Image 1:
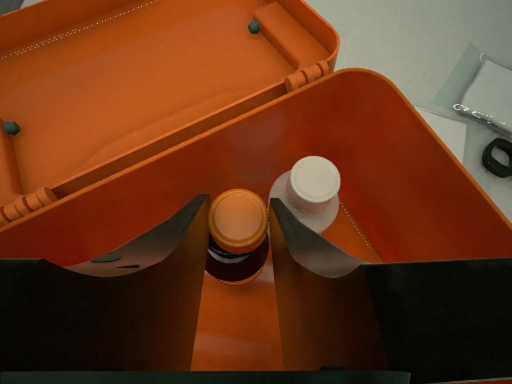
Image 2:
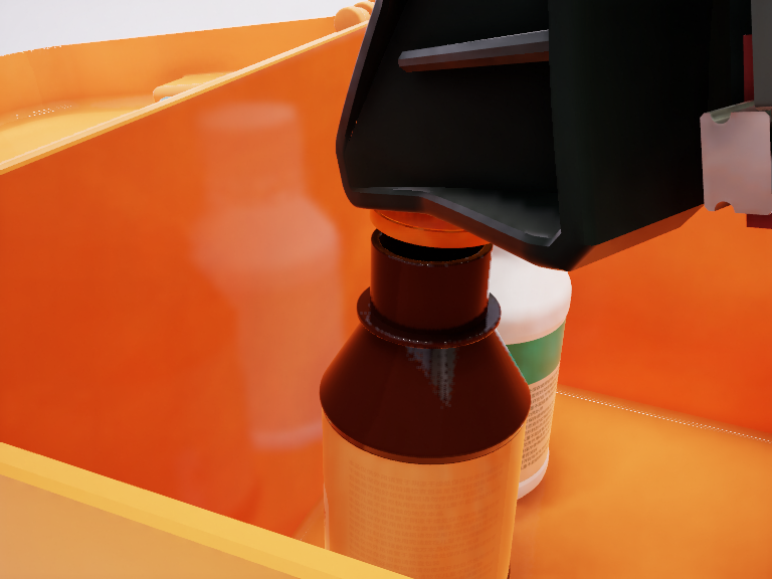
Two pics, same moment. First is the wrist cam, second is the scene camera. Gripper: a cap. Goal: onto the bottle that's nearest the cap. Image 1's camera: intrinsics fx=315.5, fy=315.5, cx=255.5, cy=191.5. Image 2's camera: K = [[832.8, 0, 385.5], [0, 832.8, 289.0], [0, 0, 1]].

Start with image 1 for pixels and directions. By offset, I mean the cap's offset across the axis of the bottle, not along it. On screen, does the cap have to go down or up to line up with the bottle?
Down
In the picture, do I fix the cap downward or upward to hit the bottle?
Fix it downward in the picture.
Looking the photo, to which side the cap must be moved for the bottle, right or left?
Left
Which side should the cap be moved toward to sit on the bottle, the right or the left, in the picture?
left
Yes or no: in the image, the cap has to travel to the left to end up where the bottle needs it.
Yes
